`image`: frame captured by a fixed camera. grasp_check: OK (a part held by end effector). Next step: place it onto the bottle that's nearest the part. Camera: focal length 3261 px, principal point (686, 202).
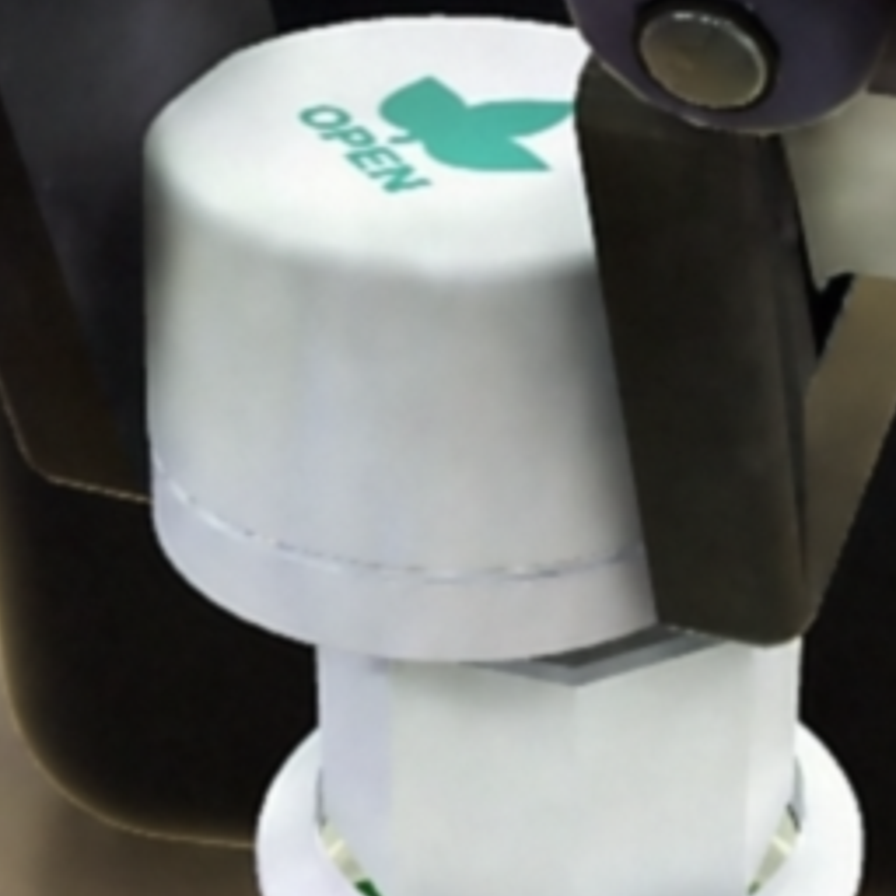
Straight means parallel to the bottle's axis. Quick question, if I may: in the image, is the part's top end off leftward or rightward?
It is off 1.6° rightward.
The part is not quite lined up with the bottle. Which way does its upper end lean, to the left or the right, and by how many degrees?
To the right, 1.6°
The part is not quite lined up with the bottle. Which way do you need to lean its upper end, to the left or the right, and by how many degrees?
To the left, 1.6°
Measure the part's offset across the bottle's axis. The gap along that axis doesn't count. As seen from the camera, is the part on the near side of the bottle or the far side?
near
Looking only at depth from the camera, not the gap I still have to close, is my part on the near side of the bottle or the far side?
It's on the near side.
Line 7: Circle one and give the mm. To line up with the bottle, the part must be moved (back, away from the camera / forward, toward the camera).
Back, away from the camera, 1 mm
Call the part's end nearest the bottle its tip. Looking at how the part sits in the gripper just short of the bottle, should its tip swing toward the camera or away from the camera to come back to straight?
Its tip should swing 3.1° away from the camera.
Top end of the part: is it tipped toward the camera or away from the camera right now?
away
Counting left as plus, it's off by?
5 mm
